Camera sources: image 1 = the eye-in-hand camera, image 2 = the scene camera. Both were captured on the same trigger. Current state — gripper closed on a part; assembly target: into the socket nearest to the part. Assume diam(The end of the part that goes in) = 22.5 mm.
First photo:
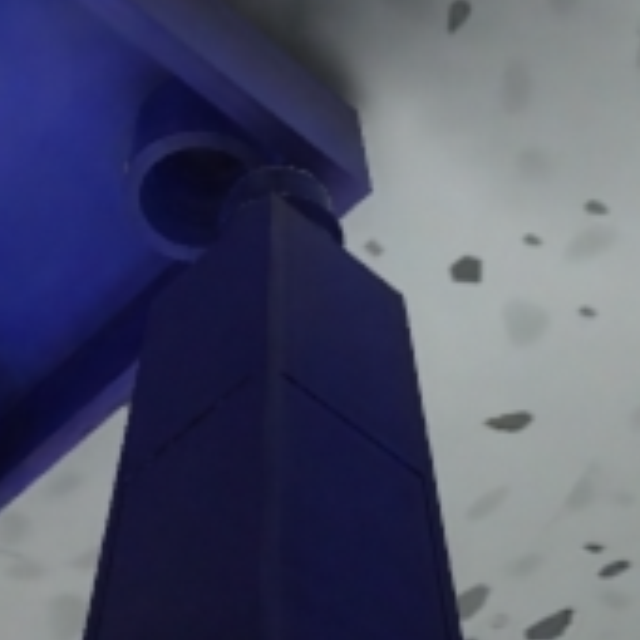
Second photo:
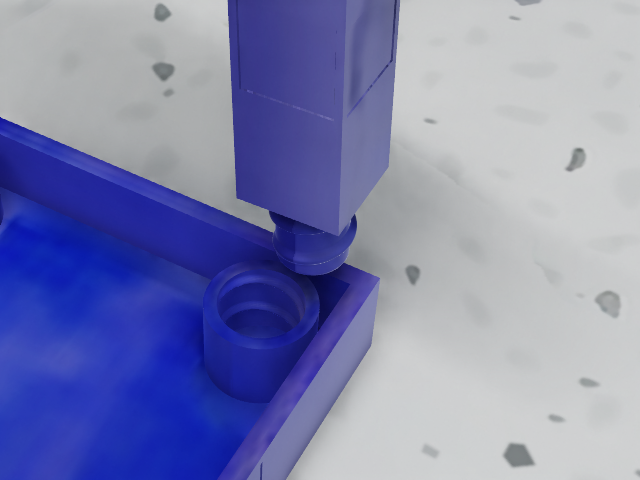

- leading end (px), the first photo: x=278, y=209
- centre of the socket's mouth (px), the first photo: x=200, y=198
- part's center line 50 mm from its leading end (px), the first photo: x=275, y=412
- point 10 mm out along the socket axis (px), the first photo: x=197, y=229
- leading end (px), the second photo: x=312, y=249
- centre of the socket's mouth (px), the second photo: x=261, y=303
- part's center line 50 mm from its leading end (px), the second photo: x=314, y=109
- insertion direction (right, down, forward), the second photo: [-0.05, 0.68, 0.73]
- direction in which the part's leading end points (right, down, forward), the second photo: [-0.01, 0.70, 0.71]
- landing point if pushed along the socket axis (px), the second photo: x=310, y=277
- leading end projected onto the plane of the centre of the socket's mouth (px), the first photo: x=277, y=173
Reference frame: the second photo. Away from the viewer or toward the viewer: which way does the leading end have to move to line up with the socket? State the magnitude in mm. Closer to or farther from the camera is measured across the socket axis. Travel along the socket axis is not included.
toward, 10 mm
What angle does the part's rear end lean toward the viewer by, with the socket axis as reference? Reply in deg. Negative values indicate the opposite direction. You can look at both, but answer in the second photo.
-2
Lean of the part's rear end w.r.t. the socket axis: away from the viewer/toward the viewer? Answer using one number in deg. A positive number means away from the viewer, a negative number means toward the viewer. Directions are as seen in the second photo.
2
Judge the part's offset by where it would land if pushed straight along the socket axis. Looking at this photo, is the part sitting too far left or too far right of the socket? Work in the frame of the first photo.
It's sitting too far right.
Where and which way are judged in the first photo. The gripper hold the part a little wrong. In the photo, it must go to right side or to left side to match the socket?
Left side
